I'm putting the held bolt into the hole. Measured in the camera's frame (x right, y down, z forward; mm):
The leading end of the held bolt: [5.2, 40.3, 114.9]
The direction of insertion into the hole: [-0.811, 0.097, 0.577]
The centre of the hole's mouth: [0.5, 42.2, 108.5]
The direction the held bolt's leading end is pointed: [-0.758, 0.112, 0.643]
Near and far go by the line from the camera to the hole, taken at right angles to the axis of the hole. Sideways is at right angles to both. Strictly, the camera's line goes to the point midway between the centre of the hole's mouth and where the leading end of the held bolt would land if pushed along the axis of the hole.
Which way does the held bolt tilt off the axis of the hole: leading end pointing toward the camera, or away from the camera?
away

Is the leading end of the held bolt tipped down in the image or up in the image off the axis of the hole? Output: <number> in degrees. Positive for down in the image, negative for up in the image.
-1

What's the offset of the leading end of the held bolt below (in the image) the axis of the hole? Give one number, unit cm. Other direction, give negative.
-0.5

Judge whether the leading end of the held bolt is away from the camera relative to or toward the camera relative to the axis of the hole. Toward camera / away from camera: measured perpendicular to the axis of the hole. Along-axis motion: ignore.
away
